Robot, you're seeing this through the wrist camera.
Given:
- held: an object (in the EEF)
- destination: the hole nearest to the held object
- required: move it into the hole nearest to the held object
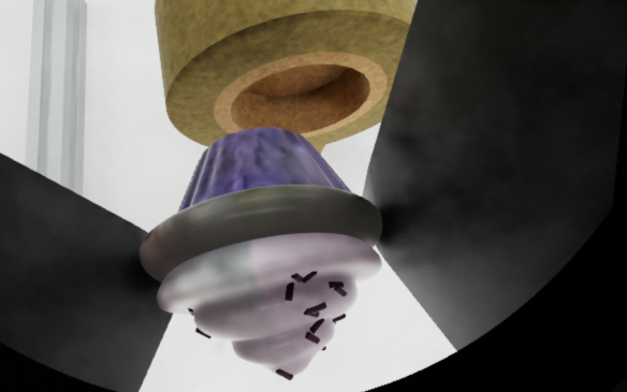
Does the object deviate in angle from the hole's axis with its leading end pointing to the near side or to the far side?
far side
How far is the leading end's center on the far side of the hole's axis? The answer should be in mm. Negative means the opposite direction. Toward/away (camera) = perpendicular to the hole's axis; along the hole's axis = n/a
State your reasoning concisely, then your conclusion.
Leading end at (256, 158), hole at (300, 106)
Gap along the axis ≈ 18.9 mm
Pushed straight in, it lands at (245, 92)
Its miss has a component of 23.4 px to the near side
Scale that way ≈ 1.7 px/mm
Offset = 23.4 / 1.7 = 13.8 mm
Answer: -13.8
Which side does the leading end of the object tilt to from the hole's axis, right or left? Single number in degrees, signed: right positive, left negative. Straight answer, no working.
-1
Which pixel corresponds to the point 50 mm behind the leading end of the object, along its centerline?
(290, 361)
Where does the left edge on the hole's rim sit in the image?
(231, 118)
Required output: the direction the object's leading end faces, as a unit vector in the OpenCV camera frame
[-0.18, -0.91, 0.36]
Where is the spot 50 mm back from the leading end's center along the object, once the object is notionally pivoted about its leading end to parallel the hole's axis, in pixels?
(289, 357)
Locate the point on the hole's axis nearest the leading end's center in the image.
(311, 164)
